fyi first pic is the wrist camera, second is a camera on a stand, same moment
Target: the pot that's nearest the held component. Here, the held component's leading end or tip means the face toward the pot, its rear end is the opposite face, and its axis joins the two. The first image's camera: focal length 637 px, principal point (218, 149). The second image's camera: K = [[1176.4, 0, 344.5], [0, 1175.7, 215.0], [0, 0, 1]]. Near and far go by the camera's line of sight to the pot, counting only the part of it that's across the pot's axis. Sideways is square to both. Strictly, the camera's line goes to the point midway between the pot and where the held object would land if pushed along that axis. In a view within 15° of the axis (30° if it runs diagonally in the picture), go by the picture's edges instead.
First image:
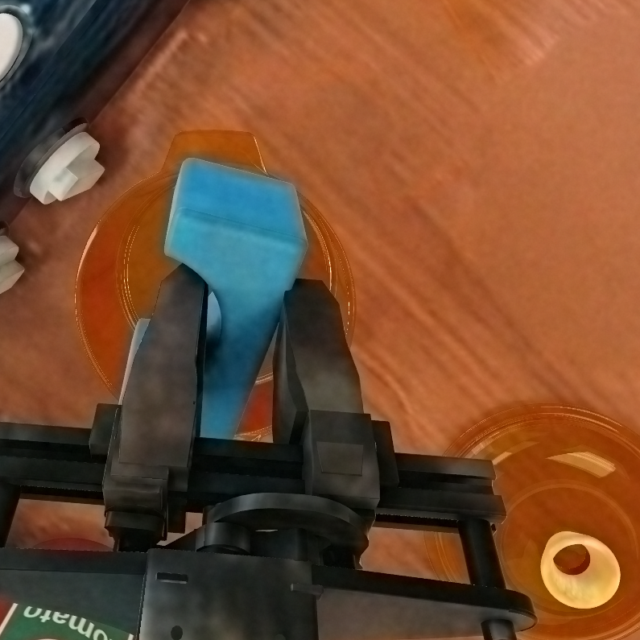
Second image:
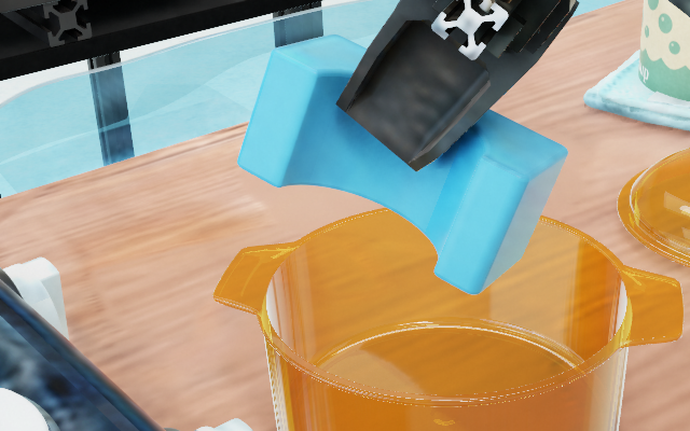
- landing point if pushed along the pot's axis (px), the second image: (381, 279)
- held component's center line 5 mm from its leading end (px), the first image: (209, 279)
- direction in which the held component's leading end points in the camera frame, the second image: [-0.31, 0.85, 0.42]
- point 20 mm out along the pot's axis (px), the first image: (202, 324)
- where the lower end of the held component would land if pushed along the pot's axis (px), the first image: (217, 256)
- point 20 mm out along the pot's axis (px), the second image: (443, 211)
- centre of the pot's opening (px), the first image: (211, 304)
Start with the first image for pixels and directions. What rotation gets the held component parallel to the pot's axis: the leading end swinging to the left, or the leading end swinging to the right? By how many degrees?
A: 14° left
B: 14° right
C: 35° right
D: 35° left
B
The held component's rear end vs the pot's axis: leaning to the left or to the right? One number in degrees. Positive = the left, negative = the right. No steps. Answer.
-14
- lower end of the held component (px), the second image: (379, 212)
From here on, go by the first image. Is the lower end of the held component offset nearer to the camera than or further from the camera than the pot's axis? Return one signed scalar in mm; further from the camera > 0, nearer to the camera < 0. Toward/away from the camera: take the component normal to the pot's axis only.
-14.4
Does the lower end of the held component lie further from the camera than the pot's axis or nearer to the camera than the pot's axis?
nearer
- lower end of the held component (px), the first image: (209, 269)
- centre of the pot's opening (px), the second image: (444, 287)
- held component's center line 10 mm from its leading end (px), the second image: (393, 174)
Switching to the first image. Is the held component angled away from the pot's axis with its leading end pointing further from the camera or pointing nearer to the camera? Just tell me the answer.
nearer
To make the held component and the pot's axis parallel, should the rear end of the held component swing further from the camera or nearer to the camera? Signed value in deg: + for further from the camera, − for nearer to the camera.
-16
